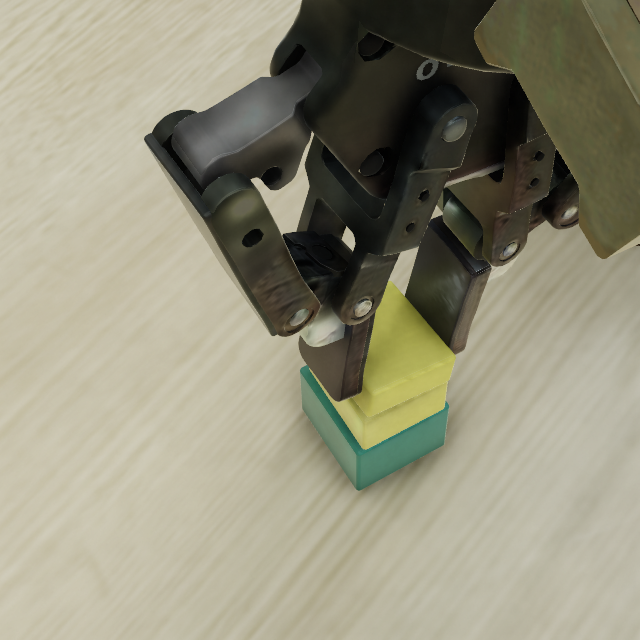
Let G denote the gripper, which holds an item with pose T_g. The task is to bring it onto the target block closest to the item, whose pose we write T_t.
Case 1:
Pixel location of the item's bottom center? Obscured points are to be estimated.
(376, 359)
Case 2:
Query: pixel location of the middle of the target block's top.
(377, 358)
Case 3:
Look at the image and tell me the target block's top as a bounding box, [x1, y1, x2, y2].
[306, 297, 450, 424]
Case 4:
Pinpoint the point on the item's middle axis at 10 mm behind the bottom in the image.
(381, 336)
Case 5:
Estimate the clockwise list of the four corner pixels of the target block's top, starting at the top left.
(306, 338), (389, 297), (450, 379), (364, 424)
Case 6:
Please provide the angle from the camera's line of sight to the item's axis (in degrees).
40.2 degrees
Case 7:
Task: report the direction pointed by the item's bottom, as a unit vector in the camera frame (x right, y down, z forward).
[-0.11, 0.65, 0.75]
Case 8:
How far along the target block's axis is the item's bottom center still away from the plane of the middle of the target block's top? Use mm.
6.8 mm
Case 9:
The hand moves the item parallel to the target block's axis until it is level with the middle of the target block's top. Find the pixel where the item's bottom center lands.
(376, 372)
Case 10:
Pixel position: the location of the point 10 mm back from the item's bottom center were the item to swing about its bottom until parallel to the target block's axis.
(377, 340)
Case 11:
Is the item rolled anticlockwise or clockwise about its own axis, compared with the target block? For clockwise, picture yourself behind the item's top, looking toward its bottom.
anticlockwise
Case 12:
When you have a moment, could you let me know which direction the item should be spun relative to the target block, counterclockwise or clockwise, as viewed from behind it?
Clockwise
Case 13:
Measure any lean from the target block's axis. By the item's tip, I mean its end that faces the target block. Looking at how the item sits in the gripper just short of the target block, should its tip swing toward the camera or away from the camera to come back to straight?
Its tip should swing 7.8° away from the camera.
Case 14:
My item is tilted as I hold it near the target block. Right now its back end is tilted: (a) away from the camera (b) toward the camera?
a
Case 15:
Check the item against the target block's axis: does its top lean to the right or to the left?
right
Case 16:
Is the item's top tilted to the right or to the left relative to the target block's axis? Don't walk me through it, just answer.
right
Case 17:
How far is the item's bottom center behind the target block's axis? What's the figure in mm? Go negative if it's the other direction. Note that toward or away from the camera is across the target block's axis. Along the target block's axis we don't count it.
-4.6
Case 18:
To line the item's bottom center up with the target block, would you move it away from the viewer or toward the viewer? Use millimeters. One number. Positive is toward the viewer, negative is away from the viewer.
-4.6
